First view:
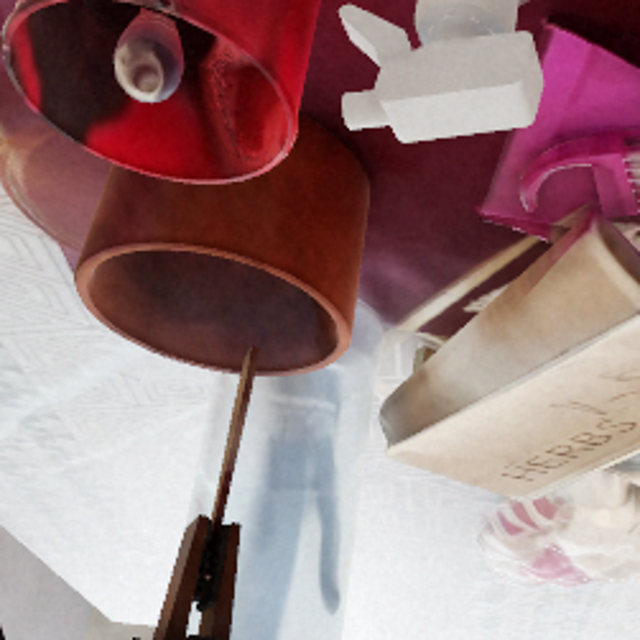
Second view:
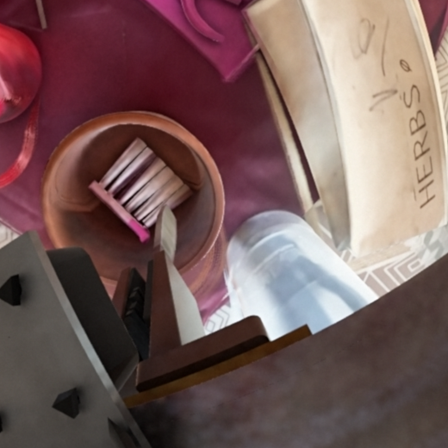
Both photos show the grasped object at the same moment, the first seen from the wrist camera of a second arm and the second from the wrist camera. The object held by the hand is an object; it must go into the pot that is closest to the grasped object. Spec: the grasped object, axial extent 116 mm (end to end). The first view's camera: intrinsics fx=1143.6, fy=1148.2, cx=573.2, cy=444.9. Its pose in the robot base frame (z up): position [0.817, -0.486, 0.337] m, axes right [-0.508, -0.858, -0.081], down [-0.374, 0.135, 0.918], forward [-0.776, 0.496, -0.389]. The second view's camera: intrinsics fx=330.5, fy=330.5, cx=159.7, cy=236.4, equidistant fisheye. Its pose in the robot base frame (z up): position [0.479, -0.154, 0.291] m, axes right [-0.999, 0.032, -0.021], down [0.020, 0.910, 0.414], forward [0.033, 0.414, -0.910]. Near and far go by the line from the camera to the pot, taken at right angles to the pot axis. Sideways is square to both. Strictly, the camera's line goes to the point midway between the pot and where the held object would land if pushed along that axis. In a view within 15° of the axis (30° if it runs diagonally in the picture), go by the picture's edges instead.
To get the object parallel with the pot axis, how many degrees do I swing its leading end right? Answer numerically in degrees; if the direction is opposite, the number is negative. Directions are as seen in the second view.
-3
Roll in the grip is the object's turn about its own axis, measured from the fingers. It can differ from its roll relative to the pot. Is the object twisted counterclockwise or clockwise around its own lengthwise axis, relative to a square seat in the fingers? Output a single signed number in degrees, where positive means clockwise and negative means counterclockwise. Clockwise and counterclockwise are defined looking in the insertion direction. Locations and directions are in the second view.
-1
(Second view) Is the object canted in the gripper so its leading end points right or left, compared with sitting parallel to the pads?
right
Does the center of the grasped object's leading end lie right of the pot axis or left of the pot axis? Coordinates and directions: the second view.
right
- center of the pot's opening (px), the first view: (216, 316)
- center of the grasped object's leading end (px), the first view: (252, 352)
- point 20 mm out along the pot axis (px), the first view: (207, 354)
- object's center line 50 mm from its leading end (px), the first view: (232, 444)
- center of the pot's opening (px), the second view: (129, 208)
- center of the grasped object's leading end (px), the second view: (169, 213)
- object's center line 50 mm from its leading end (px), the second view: (165, 242)
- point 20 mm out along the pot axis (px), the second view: (125, 219)
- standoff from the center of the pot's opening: 5.6 mm
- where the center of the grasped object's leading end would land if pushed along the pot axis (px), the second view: (169, 210)
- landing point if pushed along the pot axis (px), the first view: (254, 342)
